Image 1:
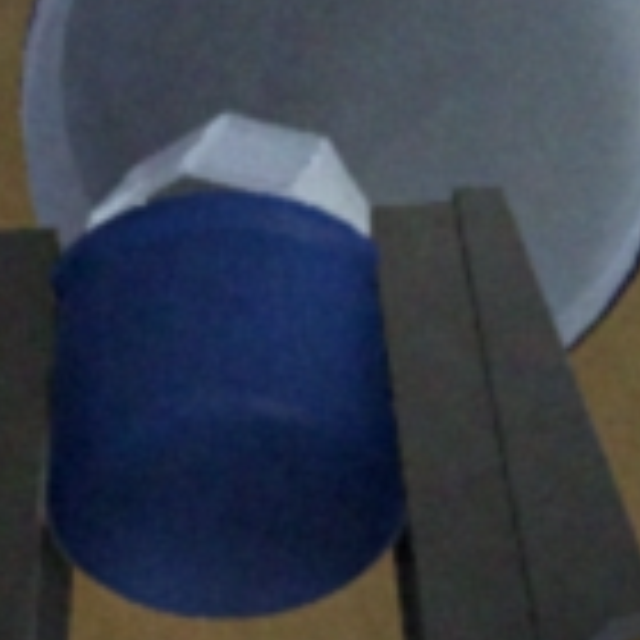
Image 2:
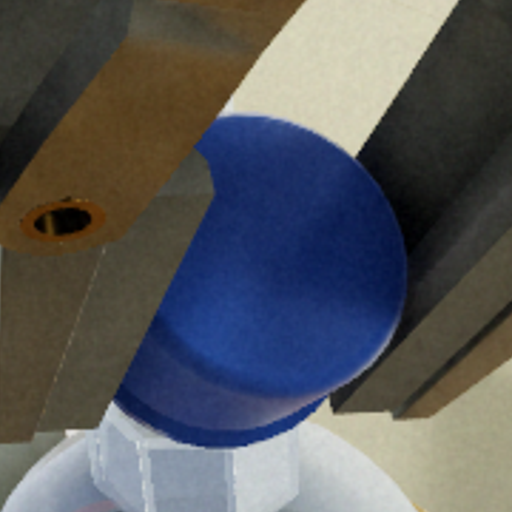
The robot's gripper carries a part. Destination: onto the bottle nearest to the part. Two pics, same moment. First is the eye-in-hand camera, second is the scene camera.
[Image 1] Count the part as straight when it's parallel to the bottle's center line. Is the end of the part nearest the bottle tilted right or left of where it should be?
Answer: left
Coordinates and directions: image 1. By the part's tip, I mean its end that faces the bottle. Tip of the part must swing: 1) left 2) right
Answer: 2
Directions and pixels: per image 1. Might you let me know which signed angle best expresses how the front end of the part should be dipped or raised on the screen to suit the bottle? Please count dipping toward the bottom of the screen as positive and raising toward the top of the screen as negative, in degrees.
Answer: +28°
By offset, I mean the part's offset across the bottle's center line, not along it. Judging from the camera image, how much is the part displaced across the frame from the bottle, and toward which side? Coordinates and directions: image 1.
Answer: 3.0 mm toward the right
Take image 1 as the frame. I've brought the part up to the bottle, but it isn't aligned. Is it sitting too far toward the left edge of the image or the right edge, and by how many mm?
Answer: The right edge, 3.0 mm
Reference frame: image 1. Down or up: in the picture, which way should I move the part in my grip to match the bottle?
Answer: down
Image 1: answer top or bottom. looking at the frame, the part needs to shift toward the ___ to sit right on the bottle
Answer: bottom
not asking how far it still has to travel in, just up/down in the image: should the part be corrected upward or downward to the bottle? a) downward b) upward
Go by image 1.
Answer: a
